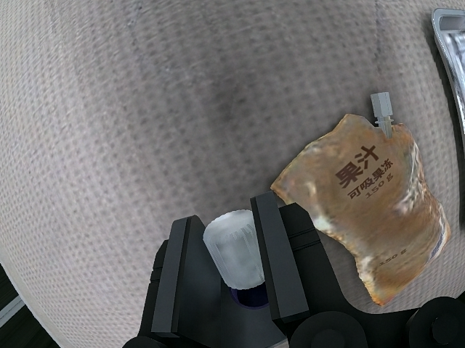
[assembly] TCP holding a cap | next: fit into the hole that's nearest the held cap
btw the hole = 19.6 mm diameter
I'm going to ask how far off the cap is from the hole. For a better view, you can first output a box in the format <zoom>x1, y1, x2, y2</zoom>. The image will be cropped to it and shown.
<zoom>180, 198, 330, 348</zoom>
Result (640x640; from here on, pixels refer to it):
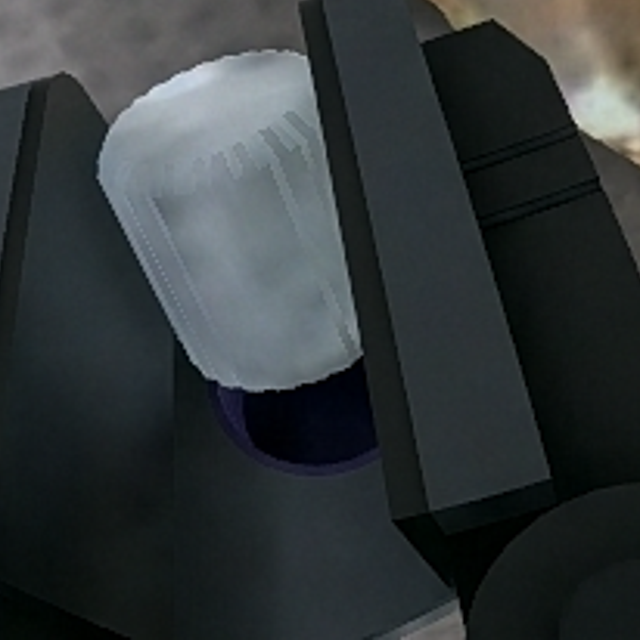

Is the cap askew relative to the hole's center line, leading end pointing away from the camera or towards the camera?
Towards

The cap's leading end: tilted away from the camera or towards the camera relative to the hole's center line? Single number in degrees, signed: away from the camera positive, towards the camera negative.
-31
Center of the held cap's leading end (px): (298, 313)
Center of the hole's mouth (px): (319, 367)
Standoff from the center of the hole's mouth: 15 mm
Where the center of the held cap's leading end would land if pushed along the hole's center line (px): (322, 366)
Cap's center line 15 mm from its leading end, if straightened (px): (265, 237)
